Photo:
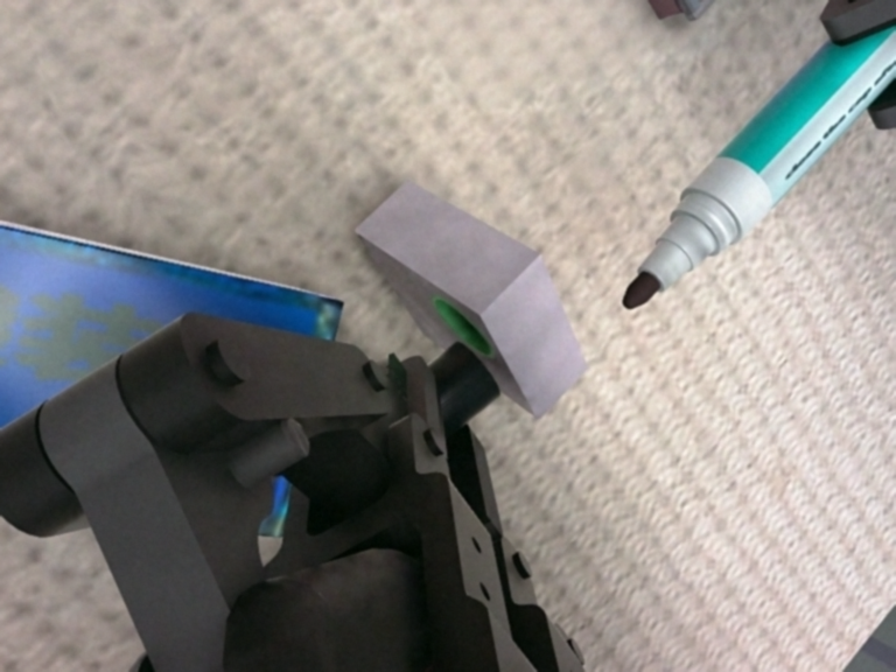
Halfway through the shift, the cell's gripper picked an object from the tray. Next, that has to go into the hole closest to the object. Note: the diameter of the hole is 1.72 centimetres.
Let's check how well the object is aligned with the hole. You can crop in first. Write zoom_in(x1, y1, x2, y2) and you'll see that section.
zoom_in(410, 260, 590, 440)
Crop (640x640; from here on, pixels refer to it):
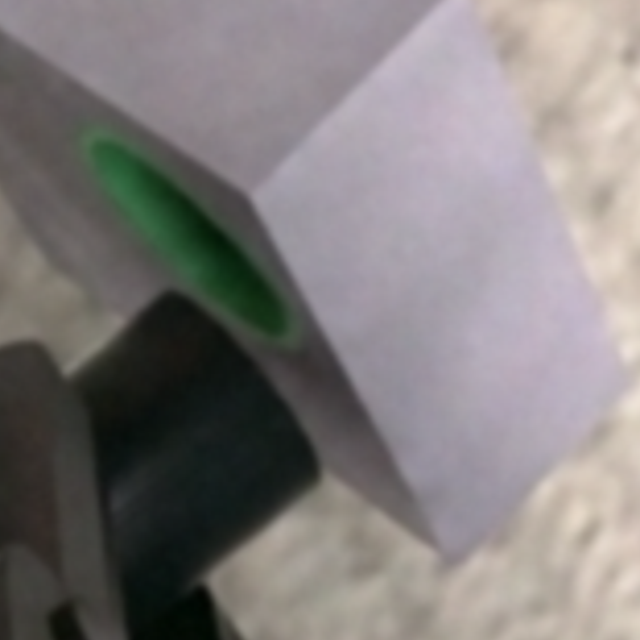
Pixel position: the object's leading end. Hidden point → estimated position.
(246, 385)
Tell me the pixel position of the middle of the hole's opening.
(188, 238)
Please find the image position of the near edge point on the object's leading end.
(264, 370)
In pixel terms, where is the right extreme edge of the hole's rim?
(284, 334)
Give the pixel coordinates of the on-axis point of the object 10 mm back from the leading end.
(125, 482)
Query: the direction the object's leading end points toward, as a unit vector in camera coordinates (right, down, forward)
[0.77, -0.61, 0.18]
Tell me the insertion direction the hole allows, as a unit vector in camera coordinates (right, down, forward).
[0.69, -0.69, 0.19]
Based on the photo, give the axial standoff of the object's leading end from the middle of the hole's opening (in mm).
3.7 mm
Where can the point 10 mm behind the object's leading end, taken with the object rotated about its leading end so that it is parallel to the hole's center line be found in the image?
(137, 496)
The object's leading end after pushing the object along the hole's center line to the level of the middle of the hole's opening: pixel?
(285, 344)
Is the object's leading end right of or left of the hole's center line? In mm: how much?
right, 9.1 mm
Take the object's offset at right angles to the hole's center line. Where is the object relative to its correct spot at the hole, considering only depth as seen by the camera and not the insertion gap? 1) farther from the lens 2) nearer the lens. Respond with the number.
1
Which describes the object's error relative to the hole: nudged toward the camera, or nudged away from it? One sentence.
It's nudged away from the camera.
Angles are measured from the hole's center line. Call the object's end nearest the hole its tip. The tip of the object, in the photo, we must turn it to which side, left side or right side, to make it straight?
left
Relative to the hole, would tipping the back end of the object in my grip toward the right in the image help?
Yes
